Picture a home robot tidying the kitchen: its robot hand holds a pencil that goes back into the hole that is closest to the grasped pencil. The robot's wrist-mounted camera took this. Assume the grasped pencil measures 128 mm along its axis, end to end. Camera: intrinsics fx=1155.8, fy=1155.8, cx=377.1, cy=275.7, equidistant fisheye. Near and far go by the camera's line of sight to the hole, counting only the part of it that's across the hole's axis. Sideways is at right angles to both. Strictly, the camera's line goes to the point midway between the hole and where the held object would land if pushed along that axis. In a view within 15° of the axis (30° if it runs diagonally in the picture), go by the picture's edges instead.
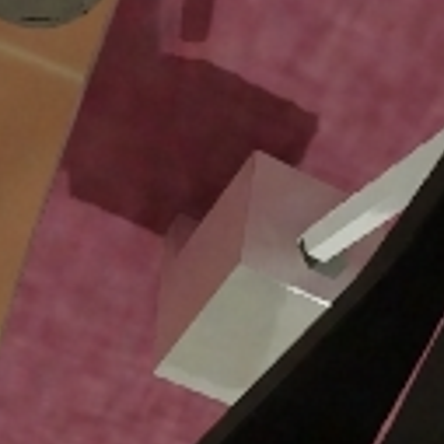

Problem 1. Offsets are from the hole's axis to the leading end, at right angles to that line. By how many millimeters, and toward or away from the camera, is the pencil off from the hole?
8.1 mm toward the camera.
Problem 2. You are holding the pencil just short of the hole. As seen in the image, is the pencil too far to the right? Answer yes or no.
No
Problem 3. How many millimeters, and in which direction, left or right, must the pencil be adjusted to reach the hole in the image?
1.5 mm, right
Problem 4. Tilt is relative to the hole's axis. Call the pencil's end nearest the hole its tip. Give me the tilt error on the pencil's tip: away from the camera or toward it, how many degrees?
Away from the camera, 17°
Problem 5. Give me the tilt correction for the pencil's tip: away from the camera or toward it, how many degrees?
Toward the camera, 17°
